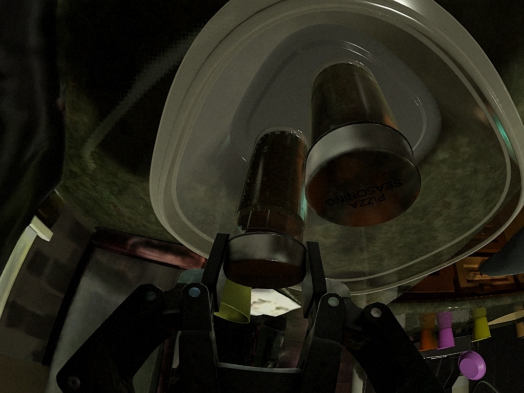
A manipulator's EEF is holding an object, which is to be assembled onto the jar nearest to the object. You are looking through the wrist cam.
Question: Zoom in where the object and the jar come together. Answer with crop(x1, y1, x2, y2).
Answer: crop(210, 160, 340, 290)
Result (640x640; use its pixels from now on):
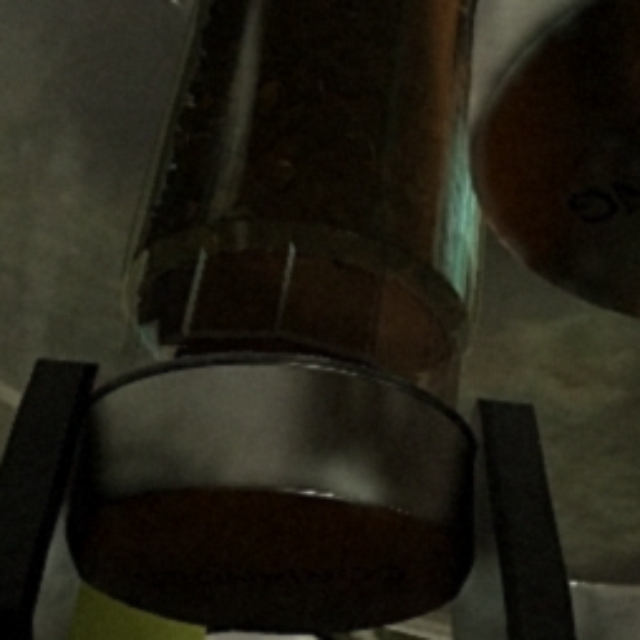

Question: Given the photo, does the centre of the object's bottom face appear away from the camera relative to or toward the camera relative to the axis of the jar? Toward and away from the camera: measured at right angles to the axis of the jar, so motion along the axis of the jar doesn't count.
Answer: Away
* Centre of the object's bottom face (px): (273, 452)
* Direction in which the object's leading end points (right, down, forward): [0.08, -0.77, 0.63]
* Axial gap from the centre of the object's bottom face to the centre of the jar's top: 2.0 mm
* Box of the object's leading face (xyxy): [71, 346, 479, 532]

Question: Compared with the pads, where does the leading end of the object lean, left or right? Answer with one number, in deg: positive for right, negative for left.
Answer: 0.4
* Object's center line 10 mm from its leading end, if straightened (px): (259, 535)

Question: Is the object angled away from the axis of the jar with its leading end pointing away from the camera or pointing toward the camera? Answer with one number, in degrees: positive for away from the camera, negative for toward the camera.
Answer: 0.7

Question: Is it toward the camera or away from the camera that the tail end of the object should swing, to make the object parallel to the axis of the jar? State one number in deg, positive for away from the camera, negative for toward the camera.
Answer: 0.7
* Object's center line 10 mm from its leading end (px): (267, 536)
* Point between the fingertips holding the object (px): (273, 435)
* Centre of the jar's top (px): (279, 423)
